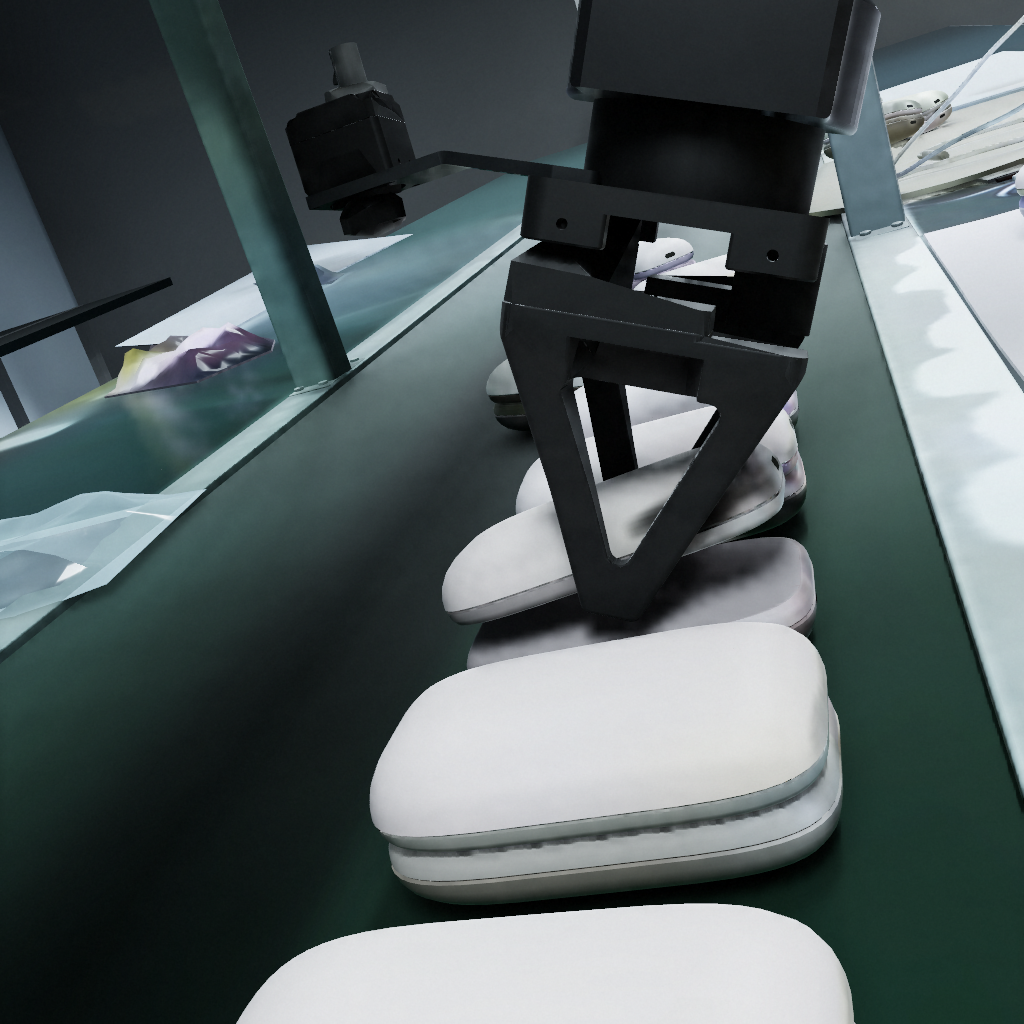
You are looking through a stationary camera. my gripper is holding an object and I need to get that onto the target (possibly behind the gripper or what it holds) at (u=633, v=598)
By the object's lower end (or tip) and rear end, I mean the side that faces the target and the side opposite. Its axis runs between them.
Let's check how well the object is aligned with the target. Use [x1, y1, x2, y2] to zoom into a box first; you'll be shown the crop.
[340, 260, 930, 850]
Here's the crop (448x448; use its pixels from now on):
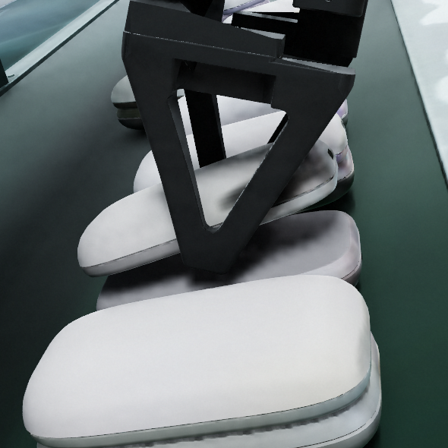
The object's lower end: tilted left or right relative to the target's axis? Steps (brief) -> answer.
Lower end at (213, 223)
10 mm back along its center line: (202, 198)
If it were straight, that would be at (205, 198)
The difference has a component of 2.5 px left
At about 2.82 px/mm, that's 2.5 / 2.82 = 0.9 mm
Its rear end leans asin(0.9 / 10) = 5° that way, so its lower end points right
=> Right
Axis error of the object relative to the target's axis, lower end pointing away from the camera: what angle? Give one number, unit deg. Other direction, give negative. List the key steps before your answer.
Lower end at (213, 223)
10 mm back along its center line: (202, 198)
If it were straight, that would be at (205, 198)
The difference has a component of 1.5 px away from the camera
At about 0.94 px/mm, that's 1.5 / 0.94 = 1.6 mm
Its rear end leans asin(1.6 / 10) = 9° that way, so its lower end points towards the camera
=> -9
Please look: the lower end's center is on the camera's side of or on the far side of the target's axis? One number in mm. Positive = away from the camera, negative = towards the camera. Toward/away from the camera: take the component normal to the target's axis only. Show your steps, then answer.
Lower end at (213, 223), target at (223, 257)
Gap along the axis ≈ 12.3 mm
Pushed straight on, it lands at (222, 254)
Its miss has a component of 3.0 px away from the camera
Scale that way ≈ 1.1 px/mm
Offset = 3.0 / 1.1 = 2.7 mm
=> +2.7
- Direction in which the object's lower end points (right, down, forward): [0.39, 0.91, 0.13]
